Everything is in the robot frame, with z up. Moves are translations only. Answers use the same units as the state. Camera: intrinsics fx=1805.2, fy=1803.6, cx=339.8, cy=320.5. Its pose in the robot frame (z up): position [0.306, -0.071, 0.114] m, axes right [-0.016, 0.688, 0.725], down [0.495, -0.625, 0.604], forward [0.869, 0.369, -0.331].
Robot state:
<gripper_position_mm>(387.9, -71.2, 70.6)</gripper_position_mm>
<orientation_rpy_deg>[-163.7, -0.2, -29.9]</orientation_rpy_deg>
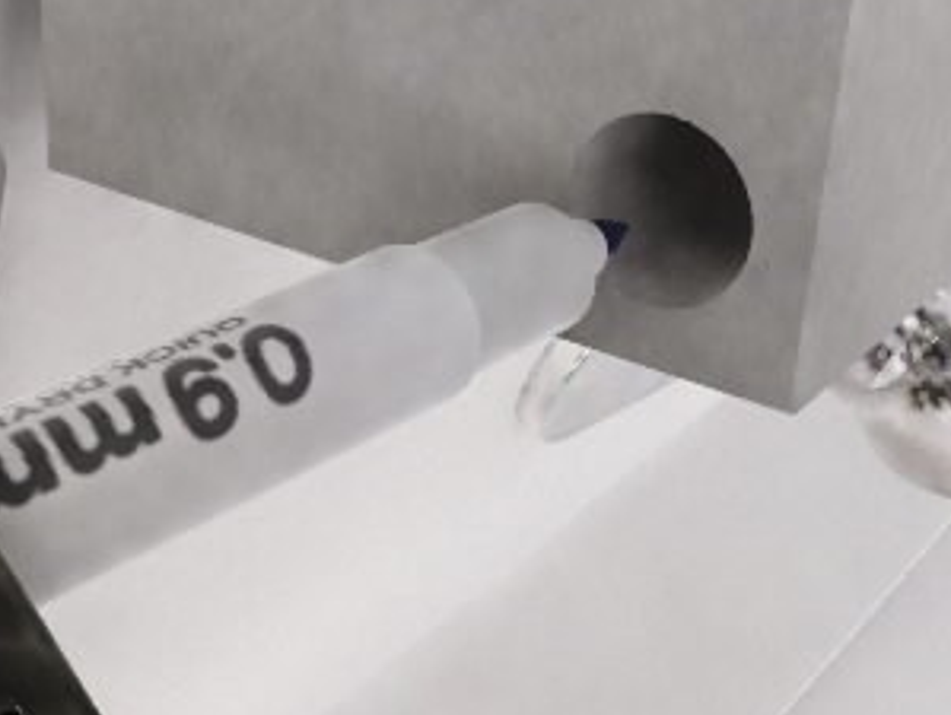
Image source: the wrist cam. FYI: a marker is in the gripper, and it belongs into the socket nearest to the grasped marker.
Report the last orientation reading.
[-163.7, -0.2, -29.9]
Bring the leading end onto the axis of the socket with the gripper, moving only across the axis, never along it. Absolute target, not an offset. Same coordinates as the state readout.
(386.6, -70.5, 71.6)
